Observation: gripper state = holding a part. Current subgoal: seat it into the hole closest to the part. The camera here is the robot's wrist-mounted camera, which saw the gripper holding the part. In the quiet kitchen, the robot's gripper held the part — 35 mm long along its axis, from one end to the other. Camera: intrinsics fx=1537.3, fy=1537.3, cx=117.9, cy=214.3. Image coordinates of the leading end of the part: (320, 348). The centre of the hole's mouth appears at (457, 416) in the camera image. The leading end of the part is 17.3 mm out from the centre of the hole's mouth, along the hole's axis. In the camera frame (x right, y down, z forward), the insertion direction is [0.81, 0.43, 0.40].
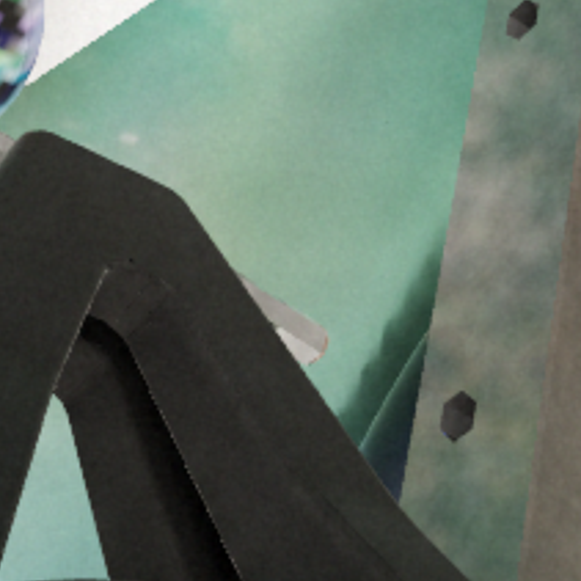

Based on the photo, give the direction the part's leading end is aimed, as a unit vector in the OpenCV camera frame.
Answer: [0.81, 0.51, 0.28]
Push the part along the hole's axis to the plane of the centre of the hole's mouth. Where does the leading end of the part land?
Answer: (472, 426)
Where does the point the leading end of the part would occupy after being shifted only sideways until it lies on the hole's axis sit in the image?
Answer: (308, 339)
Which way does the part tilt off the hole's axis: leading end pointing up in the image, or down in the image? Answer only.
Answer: down
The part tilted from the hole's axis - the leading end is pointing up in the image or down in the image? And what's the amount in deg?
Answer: down, 4 deg
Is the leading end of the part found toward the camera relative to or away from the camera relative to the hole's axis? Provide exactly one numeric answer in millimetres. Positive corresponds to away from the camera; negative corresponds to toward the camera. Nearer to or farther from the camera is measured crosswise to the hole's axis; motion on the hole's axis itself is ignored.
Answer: -2.4
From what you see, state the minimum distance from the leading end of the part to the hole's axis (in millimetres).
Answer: 2.4 mm
